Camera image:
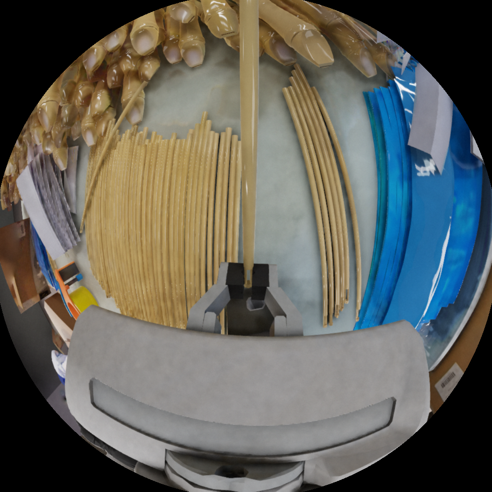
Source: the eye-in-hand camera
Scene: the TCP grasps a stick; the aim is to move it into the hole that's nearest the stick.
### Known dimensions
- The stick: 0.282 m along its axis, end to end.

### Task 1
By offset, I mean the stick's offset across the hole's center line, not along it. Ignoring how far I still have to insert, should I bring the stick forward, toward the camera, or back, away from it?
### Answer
I should bring it forward.
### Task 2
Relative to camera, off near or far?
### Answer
Far
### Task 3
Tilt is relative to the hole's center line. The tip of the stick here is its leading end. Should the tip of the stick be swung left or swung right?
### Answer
It should be swung right.
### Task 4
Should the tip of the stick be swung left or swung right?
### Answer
It should be swung right.
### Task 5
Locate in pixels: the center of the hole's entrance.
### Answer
(255, 302)
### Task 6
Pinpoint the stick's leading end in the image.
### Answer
(248, 285)
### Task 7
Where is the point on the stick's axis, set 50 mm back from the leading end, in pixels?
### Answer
(248, 229)
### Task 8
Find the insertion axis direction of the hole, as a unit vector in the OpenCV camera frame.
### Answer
[0.23, 0.68, 0.69]
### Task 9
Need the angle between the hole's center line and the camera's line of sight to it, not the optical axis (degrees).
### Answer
27.4 degrees
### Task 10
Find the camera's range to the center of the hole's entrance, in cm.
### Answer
13.1 cm
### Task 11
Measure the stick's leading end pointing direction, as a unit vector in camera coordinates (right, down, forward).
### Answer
[0.00, 0.71, 0.71]
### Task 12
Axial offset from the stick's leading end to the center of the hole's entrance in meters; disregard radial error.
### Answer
0.0154 m
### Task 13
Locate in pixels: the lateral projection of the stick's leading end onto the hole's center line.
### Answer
(251, 293)
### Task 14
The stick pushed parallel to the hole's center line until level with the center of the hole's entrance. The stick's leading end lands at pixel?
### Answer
(252, 295)
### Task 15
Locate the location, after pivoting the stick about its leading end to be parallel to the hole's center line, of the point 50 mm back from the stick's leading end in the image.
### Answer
(225, 232)
